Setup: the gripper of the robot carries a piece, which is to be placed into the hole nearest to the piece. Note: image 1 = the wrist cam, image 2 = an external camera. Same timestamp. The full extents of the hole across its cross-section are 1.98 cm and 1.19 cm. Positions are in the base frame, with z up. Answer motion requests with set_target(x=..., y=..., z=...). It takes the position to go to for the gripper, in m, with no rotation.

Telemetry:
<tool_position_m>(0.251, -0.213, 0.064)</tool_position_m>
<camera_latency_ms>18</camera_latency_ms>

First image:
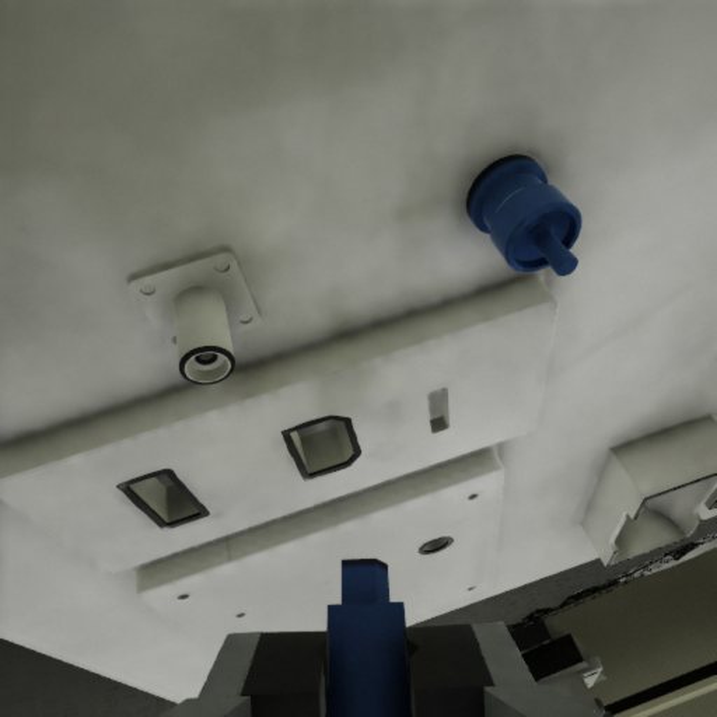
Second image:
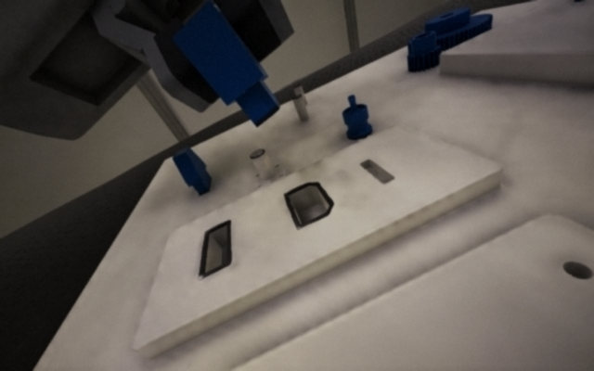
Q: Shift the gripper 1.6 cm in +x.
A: set_target(x=0.267, y=-0.213, z=0.064)
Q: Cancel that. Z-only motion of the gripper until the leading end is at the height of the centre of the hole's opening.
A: set_target(x=0.251, y=-0.213, z=0.031)
